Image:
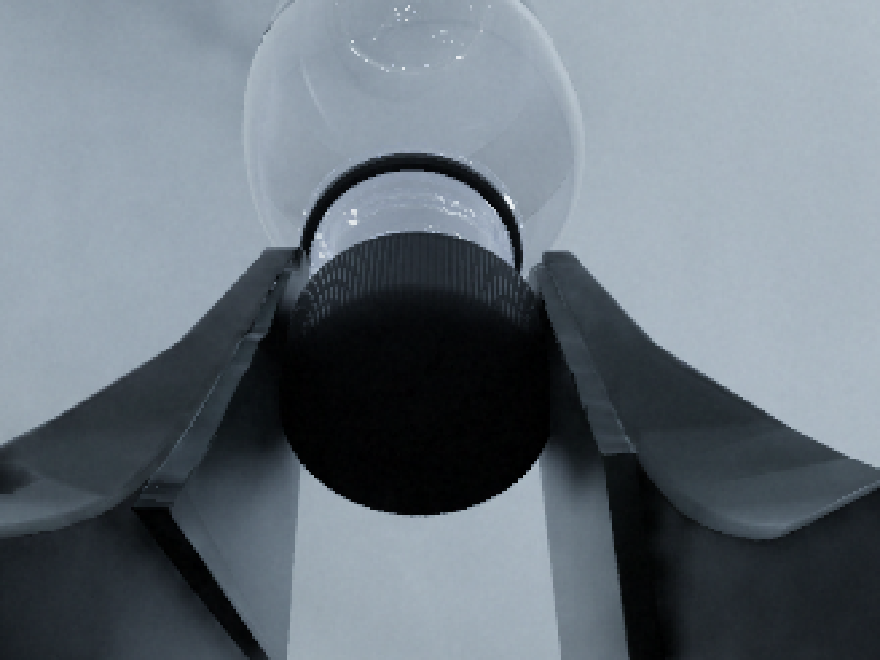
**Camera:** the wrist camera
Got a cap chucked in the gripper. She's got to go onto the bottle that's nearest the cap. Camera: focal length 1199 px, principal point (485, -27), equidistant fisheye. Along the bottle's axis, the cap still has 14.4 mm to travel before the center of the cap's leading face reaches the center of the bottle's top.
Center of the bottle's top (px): (412, 310)
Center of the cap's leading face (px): (418, 346)
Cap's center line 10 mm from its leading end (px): (417, 393)
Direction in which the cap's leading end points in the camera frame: [-0.04, -0.23, 0.97]
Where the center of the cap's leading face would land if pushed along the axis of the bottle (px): (416, 288)
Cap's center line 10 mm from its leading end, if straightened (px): (419, 393)
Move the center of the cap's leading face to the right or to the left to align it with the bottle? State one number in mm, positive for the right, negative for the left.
-1
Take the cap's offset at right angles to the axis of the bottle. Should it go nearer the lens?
No
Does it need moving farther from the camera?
Yes.
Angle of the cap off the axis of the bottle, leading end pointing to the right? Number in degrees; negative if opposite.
1
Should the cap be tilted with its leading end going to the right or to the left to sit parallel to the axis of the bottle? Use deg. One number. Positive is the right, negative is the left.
-1
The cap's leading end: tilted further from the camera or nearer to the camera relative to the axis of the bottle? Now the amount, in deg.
0°
